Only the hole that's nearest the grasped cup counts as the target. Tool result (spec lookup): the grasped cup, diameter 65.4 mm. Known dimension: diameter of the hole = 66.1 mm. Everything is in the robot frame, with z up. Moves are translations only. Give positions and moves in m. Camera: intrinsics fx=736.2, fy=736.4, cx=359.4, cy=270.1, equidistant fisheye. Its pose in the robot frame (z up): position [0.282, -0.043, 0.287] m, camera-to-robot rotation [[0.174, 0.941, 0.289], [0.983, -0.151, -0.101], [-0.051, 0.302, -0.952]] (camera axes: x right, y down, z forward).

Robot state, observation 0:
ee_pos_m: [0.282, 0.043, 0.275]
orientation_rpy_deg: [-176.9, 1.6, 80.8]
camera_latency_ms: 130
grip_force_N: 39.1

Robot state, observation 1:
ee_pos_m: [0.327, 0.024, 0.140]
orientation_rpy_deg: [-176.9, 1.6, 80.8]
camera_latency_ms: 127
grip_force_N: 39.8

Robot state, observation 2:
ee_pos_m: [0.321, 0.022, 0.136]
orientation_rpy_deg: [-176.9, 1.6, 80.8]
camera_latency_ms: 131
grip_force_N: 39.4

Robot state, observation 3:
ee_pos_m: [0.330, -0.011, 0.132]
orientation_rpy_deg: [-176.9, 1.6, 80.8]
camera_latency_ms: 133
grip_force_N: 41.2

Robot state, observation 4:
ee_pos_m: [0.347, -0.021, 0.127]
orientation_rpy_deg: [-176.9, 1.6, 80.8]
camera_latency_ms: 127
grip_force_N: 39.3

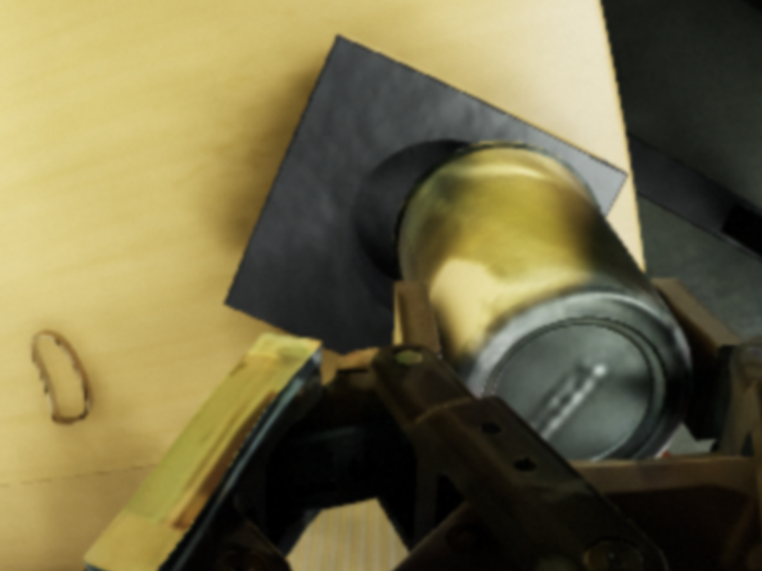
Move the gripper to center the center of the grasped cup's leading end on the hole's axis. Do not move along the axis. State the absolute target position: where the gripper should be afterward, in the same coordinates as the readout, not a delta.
[0.348, -0.036, 0.127]

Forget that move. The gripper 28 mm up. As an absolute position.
[0.347, -0.021, 0.155]

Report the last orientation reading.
[-176.9, 1.6, 80.8]
